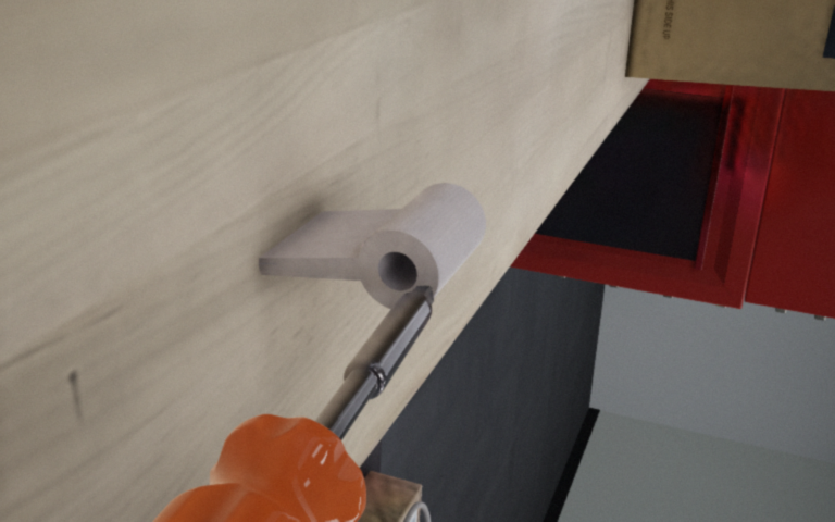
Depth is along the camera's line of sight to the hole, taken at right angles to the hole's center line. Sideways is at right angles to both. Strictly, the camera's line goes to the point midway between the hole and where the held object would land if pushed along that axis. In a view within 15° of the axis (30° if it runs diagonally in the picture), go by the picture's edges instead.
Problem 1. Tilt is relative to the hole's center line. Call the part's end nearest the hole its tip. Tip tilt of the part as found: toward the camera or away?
As found, the tip is tilted 7.2° away from the camera.
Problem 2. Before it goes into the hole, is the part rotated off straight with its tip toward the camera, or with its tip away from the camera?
It's rotated with its tip away from the camera.
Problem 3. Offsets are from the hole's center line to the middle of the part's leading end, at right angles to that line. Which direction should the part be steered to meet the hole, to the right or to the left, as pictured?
It should be steered to the left.
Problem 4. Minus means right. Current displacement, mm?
-10 mm
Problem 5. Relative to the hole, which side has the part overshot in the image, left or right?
Right
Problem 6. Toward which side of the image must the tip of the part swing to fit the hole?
Right
